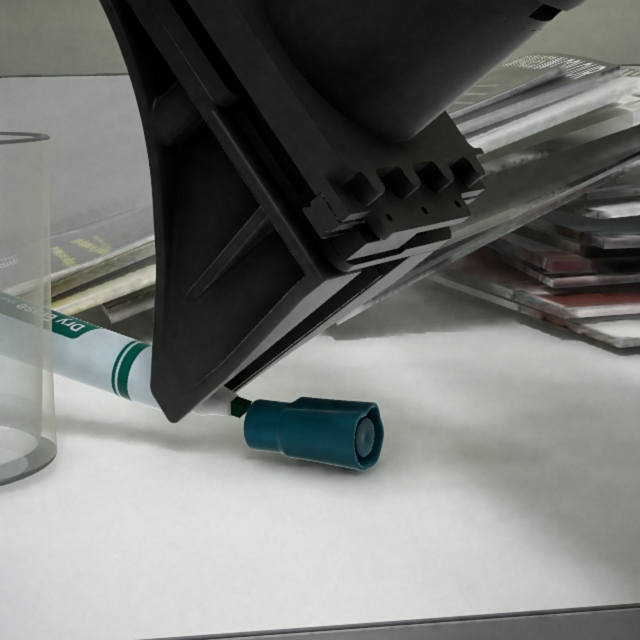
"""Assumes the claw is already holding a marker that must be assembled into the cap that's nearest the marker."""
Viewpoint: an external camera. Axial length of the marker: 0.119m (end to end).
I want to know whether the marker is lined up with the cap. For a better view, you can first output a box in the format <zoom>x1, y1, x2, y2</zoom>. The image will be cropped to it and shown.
<zoom>190, 350, 320, 480</zoom>
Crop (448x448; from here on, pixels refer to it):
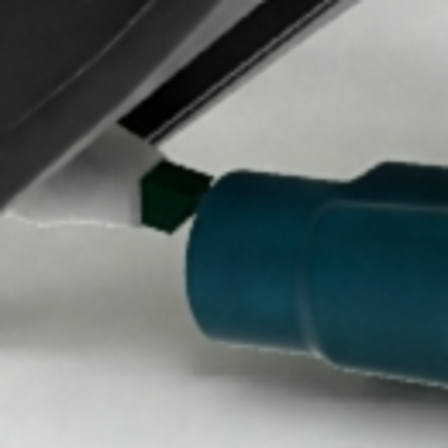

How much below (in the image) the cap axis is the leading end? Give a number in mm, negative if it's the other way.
-4.0

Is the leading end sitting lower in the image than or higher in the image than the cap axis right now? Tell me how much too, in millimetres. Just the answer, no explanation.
higher, 4.0 mm

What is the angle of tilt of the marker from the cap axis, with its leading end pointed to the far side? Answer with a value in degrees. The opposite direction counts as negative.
3

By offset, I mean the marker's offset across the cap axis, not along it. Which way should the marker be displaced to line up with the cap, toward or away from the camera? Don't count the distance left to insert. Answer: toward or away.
toward

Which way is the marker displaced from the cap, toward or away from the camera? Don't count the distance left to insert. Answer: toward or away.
away

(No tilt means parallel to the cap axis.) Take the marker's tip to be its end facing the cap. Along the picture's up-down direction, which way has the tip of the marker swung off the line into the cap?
Downward

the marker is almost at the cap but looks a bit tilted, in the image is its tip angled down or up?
its tip is angled down.

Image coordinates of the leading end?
(204, 202)

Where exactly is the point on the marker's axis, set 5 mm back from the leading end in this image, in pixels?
(152, 184)

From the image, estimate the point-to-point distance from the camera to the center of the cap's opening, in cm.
45.9 cm

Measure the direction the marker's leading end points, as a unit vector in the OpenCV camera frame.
[0.85, 0.27, -0.45]

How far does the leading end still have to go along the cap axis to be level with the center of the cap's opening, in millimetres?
3.6 mm

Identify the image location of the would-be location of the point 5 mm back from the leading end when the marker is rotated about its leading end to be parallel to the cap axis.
(152, 196)

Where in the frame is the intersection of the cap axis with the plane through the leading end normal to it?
(191, 252)

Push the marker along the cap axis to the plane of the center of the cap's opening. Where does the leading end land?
(242, 207)
